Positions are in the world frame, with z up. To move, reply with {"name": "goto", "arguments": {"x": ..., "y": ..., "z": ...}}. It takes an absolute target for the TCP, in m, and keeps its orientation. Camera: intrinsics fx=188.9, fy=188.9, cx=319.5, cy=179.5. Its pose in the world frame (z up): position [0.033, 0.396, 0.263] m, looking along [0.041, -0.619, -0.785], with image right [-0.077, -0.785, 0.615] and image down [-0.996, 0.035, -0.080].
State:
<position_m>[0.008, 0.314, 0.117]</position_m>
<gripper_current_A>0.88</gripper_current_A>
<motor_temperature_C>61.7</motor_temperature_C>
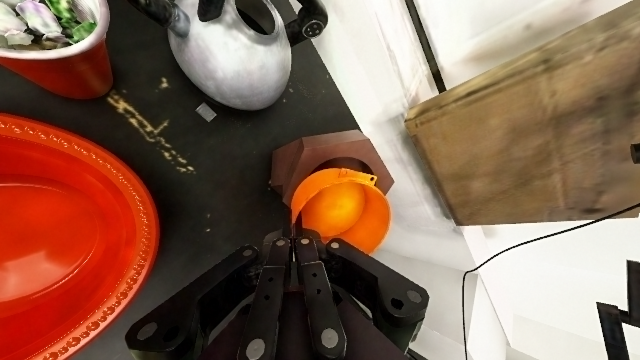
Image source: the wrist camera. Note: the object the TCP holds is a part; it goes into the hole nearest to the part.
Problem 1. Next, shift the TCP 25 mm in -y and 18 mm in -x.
{"name": "goto", "arguments": {"x": -0.010, "y": 0.289, "z": 0.117}}

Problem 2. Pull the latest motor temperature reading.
61.7 C
